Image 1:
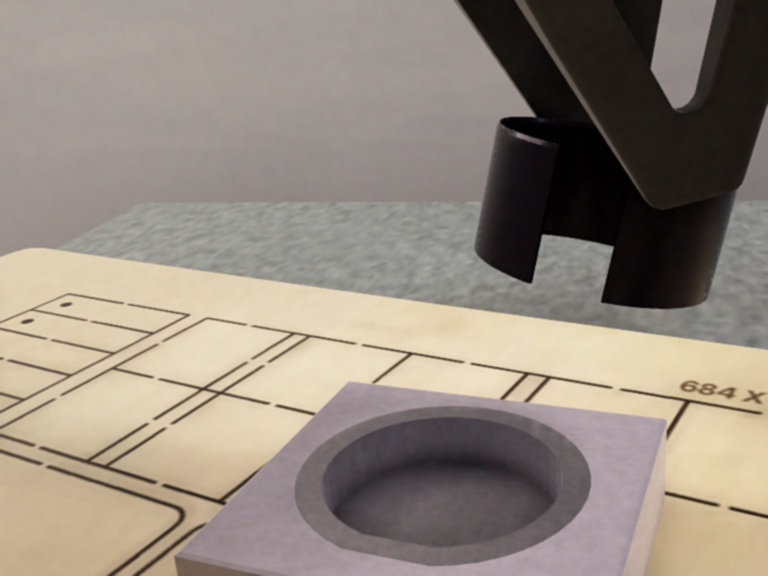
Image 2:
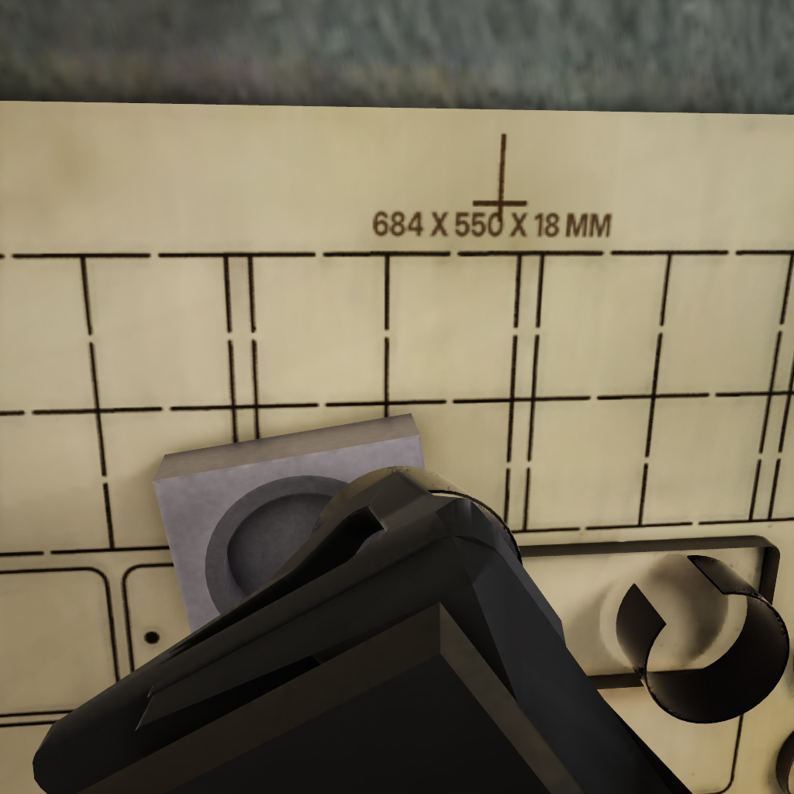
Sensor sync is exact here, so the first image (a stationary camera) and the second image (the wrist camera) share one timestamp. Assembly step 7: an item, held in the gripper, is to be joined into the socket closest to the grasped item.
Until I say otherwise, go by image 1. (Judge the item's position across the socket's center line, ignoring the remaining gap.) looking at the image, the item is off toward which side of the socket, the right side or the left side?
the right side
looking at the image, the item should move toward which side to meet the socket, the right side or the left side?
the left side
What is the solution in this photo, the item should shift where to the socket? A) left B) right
A
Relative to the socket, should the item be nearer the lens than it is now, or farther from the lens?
Nearer
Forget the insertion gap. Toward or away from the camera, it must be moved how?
Toward the camera
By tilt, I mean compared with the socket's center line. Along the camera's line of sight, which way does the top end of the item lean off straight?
Away from the camera
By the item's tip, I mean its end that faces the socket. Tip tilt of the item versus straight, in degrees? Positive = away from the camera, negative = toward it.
-3°
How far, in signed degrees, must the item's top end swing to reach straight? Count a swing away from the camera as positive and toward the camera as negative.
-3°
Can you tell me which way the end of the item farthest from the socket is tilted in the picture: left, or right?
Right
